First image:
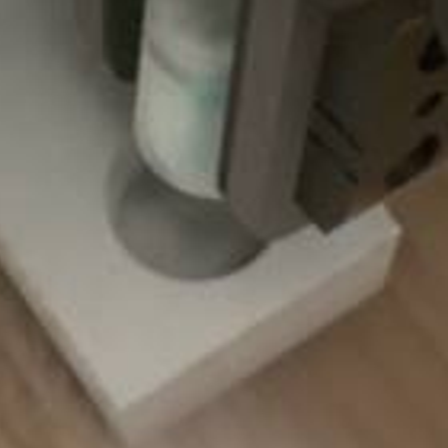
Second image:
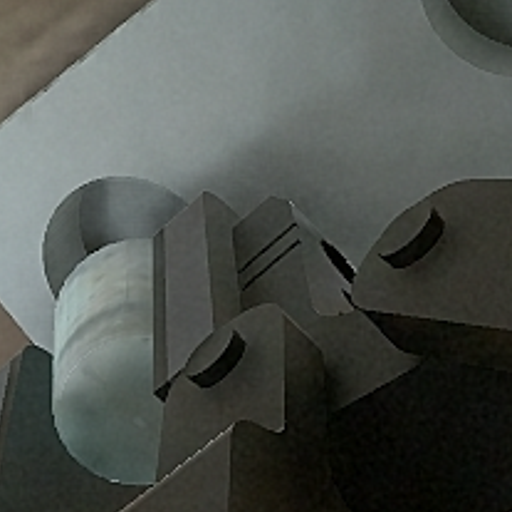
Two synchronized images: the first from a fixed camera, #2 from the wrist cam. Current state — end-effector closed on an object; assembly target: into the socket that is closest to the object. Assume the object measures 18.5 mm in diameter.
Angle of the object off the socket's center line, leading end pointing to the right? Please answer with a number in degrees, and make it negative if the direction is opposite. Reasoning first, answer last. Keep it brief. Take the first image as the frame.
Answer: Leading end at (224, 126)
10 mm back along its center line: (229, 61)
If it were straight, that would be at (224, 85)
The difference has a component of 4.8 px to the right
At about 10.25 px/mm, that's 4.8 / 10.25 = 0.5 mm
Its back end leans asin(0.5 / 10) = 3° that way, so its leading end points to the left
Answer: -3
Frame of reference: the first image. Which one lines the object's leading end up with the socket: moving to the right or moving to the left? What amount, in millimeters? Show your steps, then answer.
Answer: Leading end at (224, 126), socket at (195, 194)
Gap along the axis ≈ 8.8 mm
Pushed straight in, it lands at (224, 158)
Its miss has a component of 29.4 px to the right
Scale that way ≈ 9.21 px/mm
Offset = 29.4 / 9.21 = 3.2 mm
Answer: left, 3.2 mm
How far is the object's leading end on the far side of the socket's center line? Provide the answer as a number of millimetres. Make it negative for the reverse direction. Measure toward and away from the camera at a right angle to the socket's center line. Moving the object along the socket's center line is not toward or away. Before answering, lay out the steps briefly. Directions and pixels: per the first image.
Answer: The first image: leading end at (224, 126), socket at (195, 194)
The second image: leading end at (145, 322), socket at (129, 264)
Let g be the gap along the axis, d the offset away from the first image's camera, and s the offset to the right in the first image
s ≈ 3.2 mm
In the first image it looks 6.8 mm out along the axis: 0.35 g + 0.94 d - 0.02 s = 6.8
In the second image it looks 3.5 mm out along the axis: 0.46 g - 0.64 d + 0.62 s = 3.5
Solving: g = 8.9 mm, d = 4.0 mm
Answer: 4.0
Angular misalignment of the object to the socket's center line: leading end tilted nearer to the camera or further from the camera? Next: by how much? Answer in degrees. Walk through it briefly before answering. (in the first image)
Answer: If it were straight, the object would be seen about 23° from end-on
It's seen about 39° from end-on
Its back end leans 39 - 23 = 16° further from the camera, so its leading end points nearer to the camera
Answer: nearer, 16°
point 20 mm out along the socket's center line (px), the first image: (192, 120)
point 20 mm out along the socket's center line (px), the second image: (66, 336)
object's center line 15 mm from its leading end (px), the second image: (141, 387)
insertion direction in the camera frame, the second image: [0.24, -0.34, 0.91]
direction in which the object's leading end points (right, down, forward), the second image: [-0.04, -0.36, 0.93]
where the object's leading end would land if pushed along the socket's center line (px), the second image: (169, 291)
